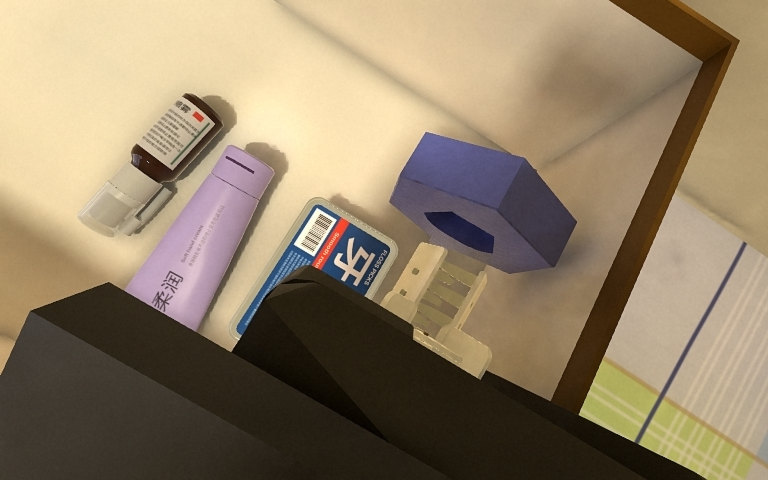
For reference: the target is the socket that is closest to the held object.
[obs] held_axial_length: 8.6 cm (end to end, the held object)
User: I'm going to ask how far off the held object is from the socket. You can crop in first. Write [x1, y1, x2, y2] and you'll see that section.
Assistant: [380, 180, 590, 390]
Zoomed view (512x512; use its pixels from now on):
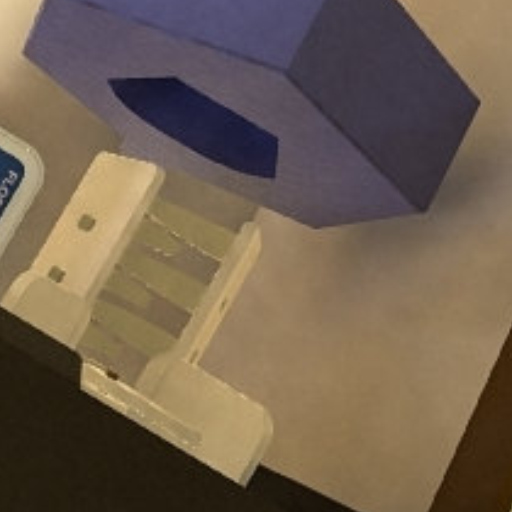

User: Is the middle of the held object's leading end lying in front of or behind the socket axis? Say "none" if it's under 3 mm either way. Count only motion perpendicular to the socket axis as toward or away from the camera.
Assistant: none

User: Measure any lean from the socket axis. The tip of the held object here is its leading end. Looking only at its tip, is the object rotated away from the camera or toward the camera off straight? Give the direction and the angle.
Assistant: Toward the camera, 4°

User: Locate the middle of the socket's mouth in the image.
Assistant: (198, 125)

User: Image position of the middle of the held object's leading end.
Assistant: (187, 196)

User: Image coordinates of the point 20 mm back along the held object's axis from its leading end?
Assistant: (129, 297)

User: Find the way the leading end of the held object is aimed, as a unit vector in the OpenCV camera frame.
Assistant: [0.51, -0.85, 0.10]

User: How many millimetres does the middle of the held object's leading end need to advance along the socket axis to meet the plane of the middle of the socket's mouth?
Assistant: 12.1 mm

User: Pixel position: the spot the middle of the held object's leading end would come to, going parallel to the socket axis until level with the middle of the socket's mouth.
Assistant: (220, 137)
